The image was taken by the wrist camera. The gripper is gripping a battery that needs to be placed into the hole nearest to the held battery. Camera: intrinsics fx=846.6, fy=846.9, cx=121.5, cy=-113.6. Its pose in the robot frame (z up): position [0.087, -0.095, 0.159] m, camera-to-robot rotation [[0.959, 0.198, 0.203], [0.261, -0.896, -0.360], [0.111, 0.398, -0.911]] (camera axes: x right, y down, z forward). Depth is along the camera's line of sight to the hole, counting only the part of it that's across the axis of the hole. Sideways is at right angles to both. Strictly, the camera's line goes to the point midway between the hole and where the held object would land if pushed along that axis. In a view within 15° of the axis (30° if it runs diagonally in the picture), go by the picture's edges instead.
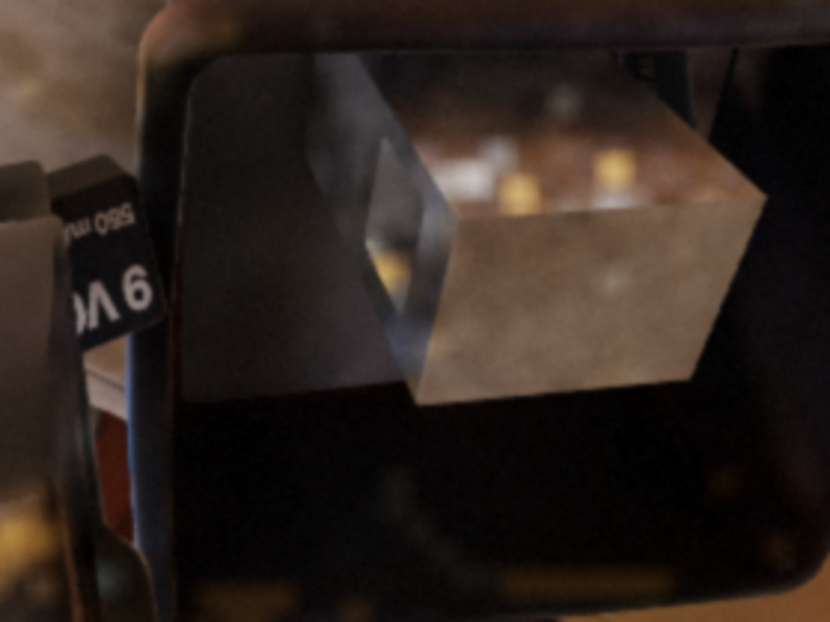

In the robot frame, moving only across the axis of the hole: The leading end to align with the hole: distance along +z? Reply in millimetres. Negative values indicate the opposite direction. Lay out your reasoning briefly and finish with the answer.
Move down in the image ≈ 2.1 mm, along [0.17, -0.67, 0.72]
Move farther from the camera ≈ -1.8 mm, along [0.18, -0.70, -0.69]
z: 2.1 × 0.72 + -1.8 × -0.69 = 2.8 mm
So: 2.8
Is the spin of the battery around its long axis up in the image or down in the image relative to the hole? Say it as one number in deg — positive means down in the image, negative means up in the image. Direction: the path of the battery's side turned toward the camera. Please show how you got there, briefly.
Across its leading end, its midline runs from (123, 160) to (155, 299)
Matched to the hole, that would run from (134, 175) to (143, 281)
So it's rolled about 24° up in the image
So: -24
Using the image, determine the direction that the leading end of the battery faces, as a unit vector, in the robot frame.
[0.91, 0.33, -0.27]
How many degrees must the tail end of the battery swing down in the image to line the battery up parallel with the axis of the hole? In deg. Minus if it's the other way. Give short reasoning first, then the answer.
Leading end at (139, 230)
10 mm back along its center line: (86, 250)
If it were straight, that would be at (83, 234)
The difference has a component of 16.0 px down in the image
At about 6.14 px/mm, that's 16.0 / 6.14 = 2.6 mm
Its tail end leans asin(2.6 / 10) = 15° that way, so its leading end points up in the image
So: -15
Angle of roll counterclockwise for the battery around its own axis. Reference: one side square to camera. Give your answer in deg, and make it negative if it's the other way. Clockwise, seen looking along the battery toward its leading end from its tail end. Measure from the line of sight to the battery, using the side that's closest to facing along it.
-24
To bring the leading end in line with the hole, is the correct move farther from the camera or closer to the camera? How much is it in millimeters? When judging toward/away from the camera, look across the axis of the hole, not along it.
Closer, 1.8 mm
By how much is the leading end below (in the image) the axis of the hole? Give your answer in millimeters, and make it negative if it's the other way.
-2.1
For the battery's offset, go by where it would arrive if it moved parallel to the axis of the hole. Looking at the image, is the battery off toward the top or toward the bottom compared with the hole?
It's off toward the top of the image.
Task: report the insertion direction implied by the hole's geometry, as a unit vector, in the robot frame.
[0.97, 0.24, 0.00]
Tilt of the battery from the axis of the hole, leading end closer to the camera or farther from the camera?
Farther
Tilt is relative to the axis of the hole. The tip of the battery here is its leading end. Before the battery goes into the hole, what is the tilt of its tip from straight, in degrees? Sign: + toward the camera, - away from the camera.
-7°
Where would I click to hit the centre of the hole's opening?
(392, 224)
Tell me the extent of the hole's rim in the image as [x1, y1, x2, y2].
[363, 132, 426, 320]
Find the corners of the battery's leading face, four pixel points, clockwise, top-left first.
(109, 148), (138, 174), (172, 320), (139, 280)
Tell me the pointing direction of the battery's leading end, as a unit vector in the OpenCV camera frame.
[0.93, -0.22, 0.31]
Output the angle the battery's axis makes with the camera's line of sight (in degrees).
77°
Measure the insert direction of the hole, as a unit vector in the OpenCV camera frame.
[0.99, -0.03, 0.11]
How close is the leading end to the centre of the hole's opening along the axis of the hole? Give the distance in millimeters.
46.1 mm
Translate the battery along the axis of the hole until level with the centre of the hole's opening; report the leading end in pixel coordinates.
(386, 212)
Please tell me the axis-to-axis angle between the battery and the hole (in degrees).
16°
